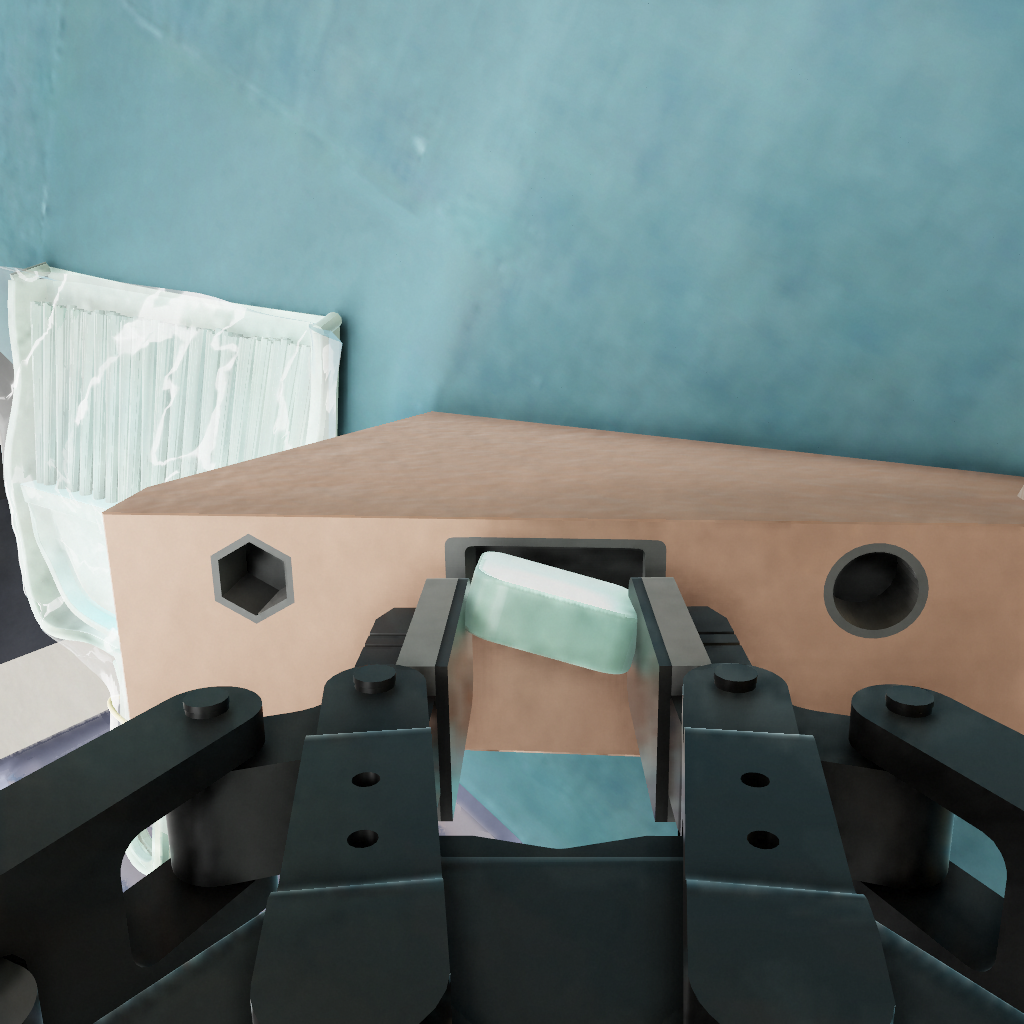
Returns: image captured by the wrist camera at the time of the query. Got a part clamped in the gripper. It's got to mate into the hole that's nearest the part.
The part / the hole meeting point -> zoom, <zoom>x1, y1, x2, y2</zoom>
<zoom>380, 400, 710, 730</zoom>
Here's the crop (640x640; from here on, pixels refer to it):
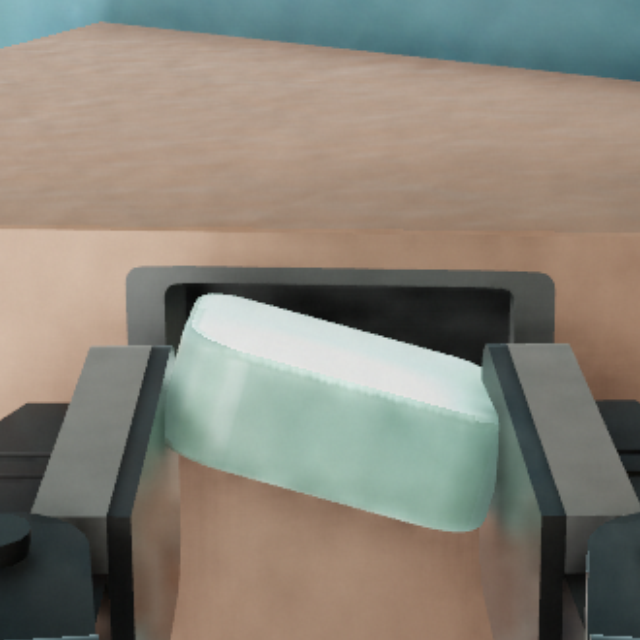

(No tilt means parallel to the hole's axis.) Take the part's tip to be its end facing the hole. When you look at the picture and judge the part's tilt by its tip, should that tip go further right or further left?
The tip should go further right.

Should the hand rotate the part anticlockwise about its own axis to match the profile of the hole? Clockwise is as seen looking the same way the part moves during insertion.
Yes

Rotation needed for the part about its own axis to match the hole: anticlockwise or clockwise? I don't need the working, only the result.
Anticlockwise

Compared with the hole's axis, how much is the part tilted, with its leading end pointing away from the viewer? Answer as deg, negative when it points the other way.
+10

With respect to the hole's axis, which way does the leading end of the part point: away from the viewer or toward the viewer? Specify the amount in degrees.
Away, 10°

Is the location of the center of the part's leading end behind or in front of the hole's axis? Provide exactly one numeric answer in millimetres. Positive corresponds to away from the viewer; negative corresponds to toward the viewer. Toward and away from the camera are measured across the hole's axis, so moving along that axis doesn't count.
+1
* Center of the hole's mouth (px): (338, 359)
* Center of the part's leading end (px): (334, 380)
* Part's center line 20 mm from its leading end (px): (336, 430)
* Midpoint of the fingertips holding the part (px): (330, 487)
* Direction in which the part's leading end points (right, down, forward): [0.03, -0.11, 0.99]
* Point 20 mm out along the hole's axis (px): (323, 446)
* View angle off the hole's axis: 20°
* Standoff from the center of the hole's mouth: 4 mm
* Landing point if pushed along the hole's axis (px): (337, 364)
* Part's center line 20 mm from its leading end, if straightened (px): (319, 471)
